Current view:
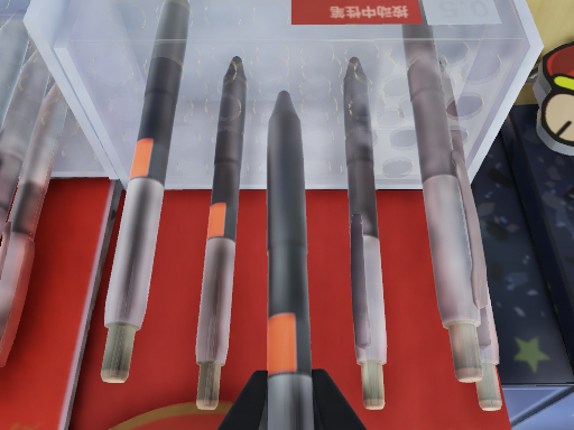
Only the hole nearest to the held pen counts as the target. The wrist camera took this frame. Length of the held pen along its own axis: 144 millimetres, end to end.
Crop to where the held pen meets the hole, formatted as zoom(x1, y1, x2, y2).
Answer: zoom(210, 40, 350, 180)
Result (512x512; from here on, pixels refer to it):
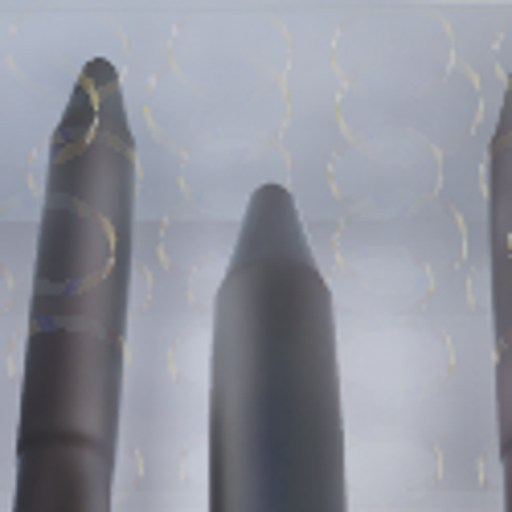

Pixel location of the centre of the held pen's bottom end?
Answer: (271, 192)

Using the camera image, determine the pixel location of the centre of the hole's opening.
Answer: (217, 113)

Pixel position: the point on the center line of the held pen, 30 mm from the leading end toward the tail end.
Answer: (276, 461)

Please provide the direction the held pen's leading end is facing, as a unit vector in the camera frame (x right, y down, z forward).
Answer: [-0.02, -0.84, 0.54]

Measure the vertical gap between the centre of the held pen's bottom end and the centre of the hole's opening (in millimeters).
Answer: 8.9 mm

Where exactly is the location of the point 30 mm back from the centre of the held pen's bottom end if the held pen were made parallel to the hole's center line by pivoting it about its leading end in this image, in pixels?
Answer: (268, 463)

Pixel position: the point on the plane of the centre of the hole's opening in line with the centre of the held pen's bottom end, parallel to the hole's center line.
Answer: (271, 121)
